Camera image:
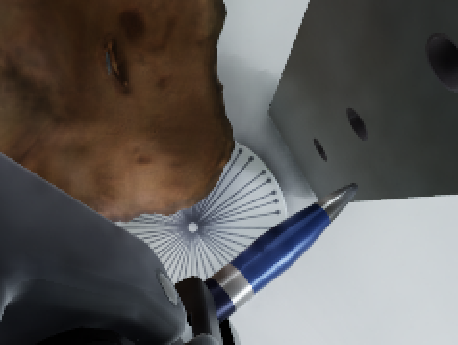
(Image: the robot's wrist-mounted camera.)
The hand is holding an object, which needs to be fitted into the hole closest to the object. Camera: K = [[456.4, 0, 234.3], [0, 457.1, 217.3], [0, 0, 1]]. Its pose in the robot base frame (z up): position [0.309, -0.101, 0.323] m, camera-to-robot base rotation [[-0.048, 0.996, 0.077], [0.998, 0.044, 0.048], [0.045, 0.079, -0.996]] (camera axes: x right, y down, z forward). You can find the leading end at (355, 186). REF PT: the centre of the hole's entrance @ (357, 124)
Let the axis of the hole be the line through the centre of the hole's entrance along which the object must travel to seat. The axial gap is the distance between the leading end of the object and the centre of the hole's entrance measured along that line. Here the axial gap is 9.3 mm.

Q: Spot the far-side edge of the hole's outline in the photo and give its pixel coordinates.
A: (352, 127)
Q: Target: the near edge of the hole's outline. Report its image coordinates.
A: (361, 120)
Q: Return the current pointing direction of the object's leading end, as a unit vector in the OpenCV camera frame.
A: [0.75, -0.56, 0.35]
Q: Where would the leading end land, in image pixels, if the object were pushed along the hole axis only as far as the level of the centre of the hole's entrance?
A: (382, 170)
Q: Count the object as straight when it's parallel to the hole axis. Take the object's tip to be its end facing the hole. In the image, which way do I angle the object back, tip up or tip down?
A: Tip down
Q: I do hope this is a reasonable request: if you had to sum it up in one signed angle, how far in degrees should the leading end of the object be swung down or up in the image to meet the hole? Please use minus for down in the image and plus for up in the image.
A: -6.6°
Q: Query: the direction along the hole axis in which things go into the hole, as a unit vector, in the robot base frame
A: [-0.54, 0.84, 0.00]
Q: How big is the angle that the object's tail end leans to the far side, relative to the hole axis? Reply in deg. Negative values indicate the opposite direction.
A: -20.7
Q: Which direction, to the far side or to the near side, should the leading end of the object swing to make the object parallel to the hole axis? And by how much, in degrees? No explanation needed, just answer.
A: Near side, 20.7°
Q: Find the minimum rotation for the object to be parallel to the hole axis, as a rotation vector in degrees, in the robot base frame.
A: [18, 11, -5]
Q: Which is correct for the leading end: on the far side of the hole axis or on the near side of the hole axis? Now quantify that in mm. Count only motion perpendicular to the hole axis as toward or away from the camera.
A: Far side, 1 mm
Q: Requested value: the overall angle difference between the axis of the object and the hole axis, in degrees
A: 21.7°
